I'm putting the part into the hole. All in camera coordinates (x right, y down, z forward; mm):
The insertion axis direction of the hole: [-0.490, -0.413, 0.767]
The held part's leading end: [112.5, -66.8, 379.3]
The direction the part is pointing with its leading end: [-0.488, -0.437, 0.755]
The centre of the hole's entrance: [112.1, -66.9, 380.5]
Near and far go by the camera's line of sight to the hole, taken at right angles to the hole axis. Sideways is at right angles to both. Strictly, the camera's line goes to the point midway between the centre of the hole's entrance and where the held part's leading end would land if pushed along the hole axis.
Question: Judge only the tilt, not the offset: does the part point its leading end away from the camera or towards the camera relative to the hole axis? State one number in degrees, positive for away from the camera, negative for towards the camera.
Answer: -0.5

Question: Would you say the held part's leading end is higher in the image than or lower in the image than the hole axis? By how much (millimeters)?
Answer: 0.3 mm higher

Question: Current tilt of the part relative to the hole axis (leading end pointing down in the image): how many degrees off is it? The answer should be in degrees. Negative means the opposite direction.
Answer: -1.5

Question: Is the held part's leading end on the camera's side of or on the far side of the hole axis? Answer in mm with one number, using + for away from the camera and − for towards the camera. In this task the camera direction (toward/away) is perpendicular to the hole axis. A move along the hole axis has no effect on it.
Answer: -0.3
